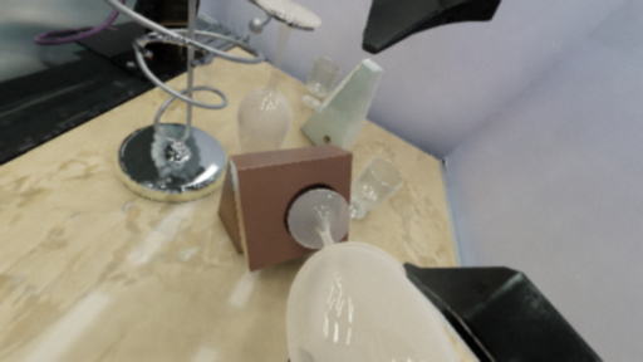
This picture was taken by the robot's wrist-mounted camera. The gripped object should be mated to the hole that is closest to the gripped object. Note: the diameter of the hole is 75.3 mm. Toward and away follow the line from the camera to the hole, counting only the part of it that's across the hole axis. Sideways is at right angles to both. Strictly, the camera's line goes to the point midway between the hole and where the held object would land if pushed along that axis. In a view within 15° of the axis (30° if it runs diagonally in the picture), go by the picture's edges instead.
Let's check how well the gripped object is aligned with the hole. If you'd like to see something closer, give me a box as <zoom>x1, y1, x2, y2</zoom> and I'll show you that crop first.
<zoom>220, 32, 550, 362</zoom>
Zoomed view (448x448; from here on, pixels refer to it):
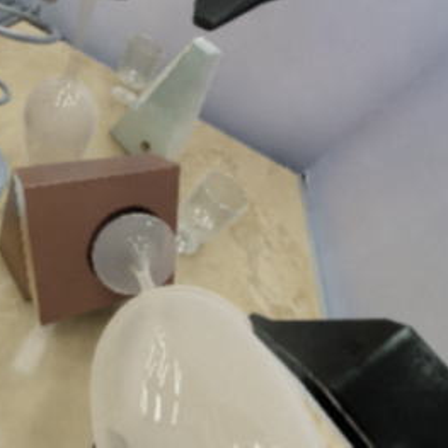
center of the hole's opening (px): (128, 246)
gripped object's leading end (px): (135, 254)
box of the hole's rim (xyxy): [87, 206, 164, 284]
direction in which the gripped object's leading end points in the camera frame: [-0.15, -0.23, 0.96]
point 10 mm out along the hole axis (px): (133, 251)
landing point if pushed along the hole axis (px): (128, 246)
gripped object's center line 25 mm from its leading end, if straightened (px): (150, 269)
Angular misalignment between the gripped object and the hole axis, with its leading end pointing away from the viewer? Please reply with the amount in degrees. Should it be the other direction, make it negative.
18
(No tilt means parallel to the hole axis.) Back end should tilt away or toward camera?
away
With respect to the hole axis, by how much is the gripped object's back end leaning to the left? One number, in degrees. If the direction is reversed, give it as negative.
9
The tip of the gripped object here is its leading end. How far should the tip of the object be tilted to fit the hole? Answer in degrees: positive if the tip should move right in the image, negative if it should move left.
-9°
